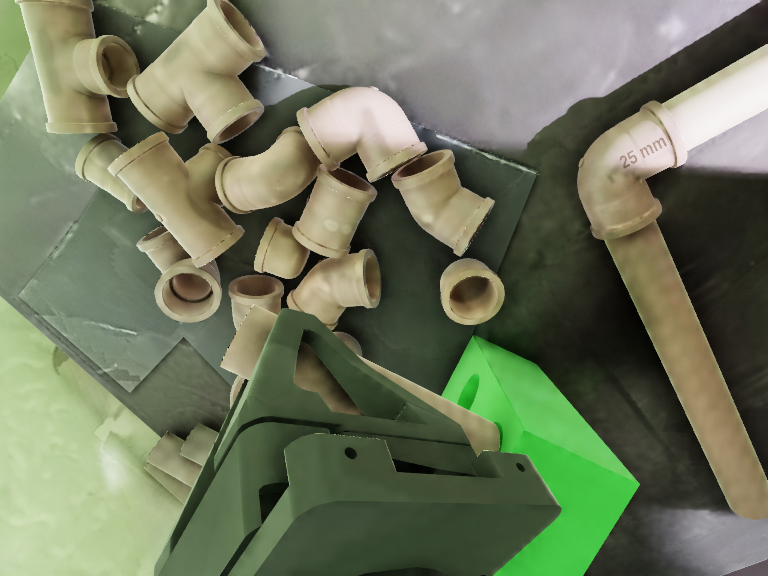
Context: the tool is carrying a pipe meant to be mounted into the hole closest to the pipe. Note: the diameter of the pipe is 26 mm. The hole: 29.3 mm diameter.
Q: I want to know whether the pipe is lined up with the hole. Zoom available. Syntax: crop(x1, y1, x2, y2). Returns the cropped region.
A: crop(270, 266, 580, 576)
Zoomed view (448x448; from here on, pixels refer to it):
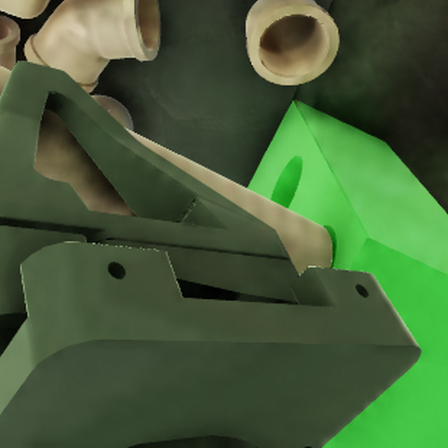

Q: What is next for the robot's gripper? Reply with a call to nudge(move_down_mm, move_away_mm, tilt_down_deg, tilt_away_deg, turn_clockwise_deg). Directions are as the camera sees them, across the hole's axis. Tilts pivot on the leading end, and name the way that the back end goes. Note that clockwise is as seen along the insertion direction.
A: nudge(0.5, 1.6, 1, 9, 0)

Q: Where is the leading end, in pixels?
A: (305, 269)

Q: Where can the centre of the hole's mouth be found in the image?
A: (310, 273)

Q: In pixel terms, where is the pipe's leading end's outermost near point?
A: (327, 279)

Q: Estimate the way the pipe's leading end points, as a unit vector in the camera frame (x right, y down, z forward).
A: [0.87, 0.46, 0.17]

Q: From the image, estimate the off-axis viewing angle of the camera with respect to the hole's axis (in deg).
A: 70.1

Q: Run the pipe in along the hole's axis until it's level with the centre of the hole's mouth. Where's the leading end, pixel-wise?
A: (313, 272)

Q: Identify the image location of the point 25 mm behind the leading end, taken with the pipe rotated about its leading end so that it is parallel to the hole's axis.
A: (226, 232)

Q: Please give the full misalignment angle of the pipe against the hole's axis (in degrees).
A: 9.4
